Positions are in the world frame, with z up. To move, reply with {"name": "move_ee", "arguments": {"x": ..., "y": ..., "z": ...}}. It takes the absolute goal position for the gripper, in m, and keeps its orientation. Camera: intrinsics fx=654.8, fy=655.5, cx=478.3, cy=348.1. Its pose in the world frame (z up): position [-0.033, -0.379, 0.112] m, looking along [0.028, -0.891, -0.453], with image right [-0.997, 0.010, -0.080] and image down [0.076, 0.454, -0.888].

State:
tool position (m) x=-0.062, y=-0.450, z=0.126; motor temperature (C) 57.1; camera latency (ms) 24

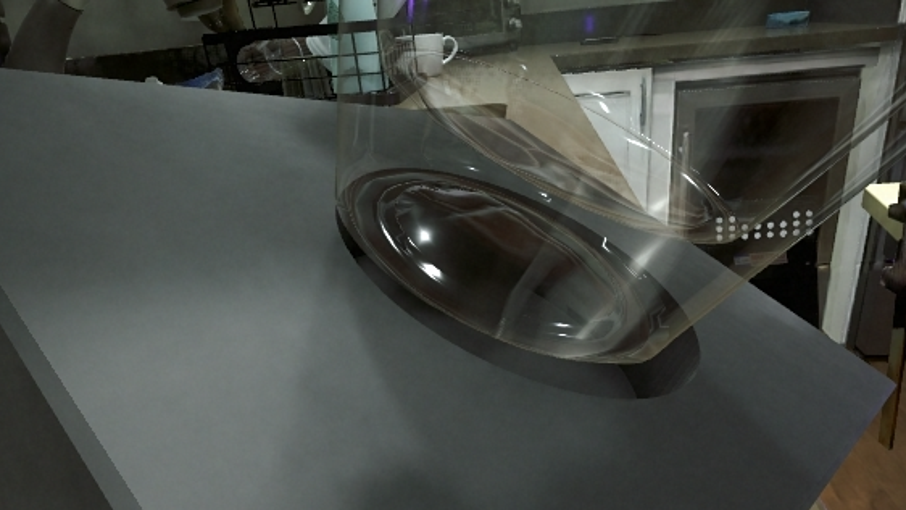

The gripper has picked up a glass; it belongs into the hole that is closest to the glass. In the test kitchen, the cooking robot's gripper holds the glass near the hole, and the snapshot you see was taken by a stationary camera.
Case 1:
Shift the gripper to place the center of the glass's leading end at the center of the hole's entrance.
{"name": "move_ee", "arguments": {"x": -0.065, "y": -0.456, "z": 0.123}}
